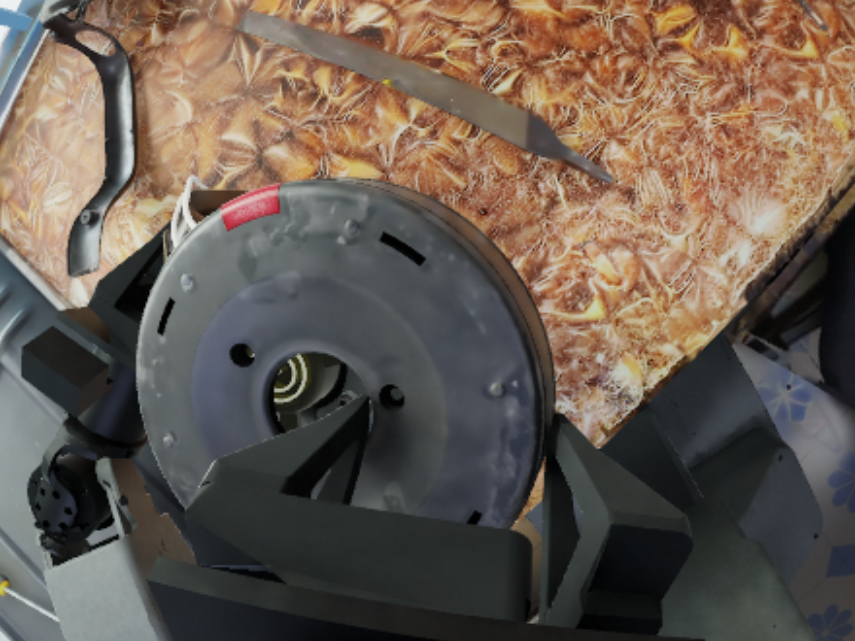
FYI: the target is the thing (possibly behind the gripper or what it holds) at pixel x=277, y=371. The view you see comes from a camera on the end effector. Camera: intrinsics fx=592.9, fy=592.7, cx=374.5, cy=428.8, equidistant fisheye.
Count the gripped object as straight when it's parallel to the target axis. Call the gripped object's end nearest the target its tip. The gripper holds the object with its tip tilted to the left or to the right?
The tip is tilted to the right.

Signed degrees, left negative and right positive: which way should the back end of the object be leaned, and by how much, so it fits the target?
+4°

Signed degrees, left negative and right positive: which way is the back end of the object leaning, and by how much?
-4°

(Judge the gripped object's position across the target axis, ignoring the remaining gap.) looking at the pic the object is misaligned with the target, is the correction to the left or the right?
to the left

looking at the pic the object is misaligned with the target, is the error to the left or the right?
to the right

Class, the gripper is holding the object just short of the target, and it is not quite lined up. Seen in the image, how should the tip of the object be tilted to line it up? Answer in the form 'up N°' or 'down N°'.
down 2°

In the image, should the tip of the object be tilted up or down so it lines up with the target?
down

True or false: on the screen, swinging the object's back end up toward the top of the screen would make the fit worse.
False

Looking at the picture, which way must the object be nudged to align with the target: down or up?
Up

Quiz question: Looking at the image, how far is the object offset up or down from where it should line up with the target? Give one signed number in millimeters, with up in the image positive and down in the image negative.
-3 mm
